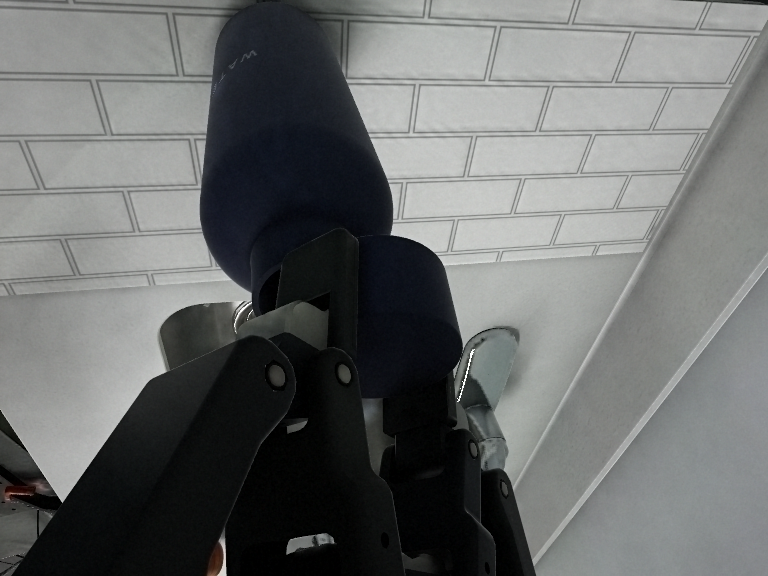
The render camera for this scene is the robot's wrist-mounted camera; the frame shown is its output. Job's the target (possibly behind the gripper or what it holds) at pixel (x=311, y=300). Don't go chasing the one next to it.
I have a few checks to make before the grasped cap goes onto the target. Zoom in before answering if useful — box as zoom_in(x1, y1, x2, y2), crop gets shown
zoom_in(210, 50, 610, 450)
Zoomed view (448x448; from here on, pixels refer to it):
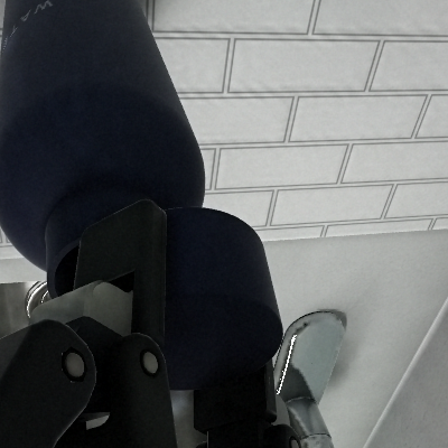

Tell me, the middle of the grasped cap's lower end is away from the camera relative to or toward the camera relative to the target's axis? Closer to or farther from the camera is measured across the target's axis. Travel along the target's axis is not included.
Toward

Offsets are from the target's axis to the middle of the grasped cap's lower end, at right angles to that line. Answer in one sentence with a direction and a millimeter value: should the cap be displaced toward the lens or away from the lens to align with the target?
It should be displaced 8.1 mm away from the lens.

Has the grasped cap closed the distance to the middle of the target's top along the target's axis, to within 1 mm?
No

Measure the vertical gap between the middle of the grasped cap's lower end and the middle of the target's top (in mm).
8.1 mm

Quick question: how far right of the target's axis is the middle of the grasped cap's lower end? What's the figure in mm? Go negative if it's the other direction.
+19.8

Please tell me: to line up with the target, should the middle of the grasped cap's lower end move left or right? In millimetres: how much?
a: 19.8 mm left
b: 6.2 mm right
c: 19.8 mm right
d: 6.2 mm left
a

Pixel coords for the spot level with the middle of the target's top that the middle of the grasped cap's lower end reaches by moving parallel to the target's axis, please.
[178, 244]

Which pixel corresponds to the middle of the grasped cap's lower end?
[184, 263]

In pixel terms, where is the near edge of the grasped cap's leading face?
[175, 206]

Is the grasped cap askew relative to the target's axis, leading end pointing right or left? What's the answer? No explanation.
Right

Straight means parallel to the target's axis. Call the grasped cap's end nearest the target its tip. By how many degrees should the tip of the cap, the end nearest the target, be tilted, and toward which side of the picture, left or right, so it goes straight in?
7° to the left

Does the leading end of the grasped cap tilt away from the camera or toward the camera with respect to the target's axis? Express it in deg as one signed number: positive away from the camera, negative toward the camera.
-7

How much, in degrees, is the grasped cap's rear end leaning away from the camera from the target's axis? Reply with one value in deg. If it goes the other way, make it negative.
+7

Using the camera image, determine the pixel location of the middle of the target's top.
[113, 280]
